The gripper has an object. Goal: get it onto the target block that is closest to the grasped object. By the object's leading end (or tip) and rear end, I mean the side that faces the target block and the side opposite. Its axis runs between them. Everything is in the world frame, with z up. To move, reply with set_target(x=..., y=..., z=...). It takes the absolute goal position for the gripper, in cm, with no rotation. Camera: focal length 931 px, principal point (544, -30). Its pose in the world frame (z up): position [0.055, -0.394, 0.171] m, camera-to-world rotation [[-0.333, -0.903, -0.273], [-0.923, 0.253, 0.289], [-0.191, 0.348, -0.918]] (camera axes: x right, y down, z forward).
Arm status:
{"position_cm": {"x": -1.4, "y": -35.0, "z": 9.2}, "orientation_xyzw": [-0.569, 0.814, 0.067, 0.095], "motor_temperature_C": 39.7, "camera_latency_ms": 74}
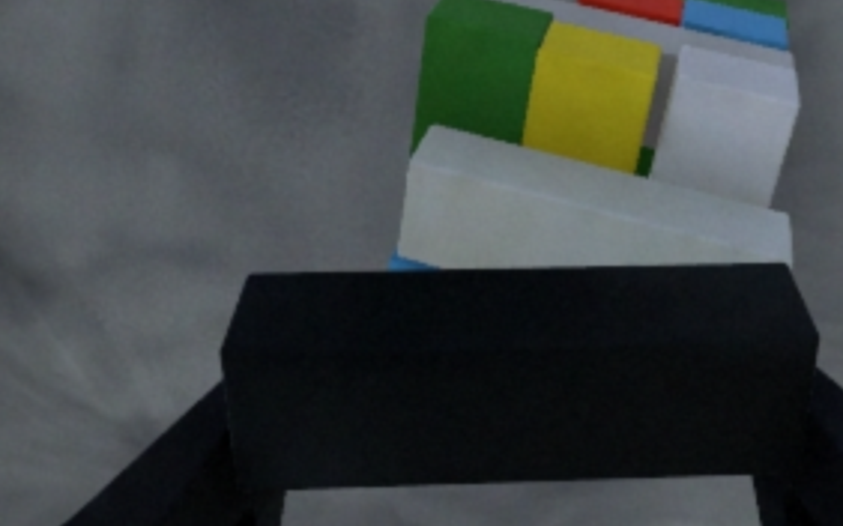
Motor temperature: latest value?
39.7 C

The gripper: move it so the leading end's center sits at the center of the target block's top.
set_target(x=-1.2, y=-35.1, z=5.2)
